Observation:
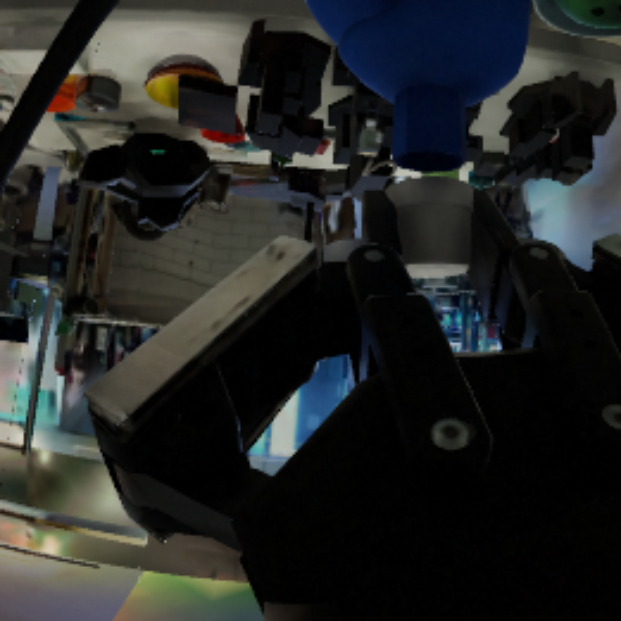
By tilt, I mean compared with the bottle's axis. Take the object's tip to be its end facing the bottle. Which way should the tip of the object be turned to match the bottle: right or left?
Right
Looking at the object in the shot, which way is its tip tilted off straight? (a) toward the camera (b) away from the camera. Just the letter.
b
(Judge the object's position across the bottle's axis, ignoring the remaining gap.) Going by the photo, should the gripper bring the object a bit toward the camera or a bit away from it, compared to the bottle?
A bit toward the camera, 10.2 mm.
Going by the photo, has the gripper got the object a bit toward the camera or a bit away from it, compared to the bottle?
A bit away from the camera, 10.2 mm.
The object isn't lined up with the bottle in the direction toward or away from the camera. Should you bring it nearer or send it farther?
Nearer
